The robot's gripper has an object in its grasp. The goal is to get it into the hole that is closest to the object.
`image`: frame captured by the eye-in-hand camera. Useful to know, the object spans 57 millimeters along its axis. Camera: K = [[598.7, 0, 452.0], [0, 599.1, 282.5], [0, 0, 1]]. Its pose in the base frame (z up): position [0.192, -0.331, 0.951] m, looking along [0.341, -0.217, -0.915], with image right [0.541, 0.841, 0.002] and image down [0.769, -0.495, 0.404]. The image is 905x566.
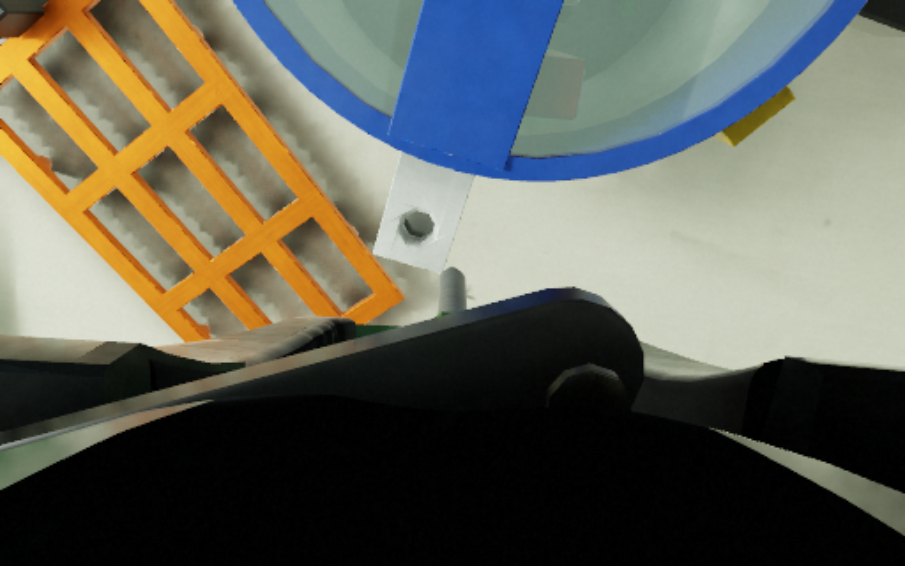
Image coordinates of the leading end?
x=452, y=270
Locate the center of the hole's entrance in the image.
x=418, y=227
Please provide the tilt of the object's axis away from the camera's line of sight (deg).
27.4 degrees
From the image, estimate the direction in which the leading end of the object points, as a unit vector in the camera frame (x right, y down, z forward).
[0.00, -0.48, 0.88]
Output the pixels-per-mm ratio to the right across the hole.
4.1
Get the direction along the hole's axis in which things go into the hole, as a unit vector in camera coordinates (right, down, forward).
[0.00, -0.40, 0.91]
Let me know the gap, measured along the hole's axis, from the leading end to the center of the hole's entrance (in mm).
13 mm
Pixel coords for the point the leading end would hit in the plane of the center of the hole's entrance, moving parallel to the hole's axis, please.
x=451, y=249
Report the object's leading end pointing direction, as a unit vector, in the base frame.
[-0.07, 0.04, -1.00]
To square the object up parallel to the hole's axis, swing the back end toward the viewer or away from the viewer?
toward
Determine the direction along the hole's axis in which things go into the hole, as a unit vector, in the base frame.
[0.00, 0.00, -1.00]
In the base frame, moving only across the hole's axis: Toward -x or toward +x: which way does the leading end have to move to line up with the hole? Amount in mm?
-x, 9 mm
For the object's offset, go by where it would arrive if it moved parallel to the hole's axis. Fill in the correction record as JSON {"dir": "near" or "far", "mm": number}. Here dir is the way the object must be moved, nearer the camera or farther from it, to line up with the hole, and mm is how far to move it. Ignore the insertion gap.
{"dir": "near", "mm": 5}
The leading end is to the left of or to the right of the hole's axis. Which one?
right
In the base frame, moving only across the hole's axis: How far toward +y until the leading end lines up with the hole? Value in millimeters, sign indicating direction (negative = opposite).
-4
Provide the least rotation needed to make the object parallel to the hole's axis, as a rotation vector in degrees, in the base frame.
[-2, -4, 0]
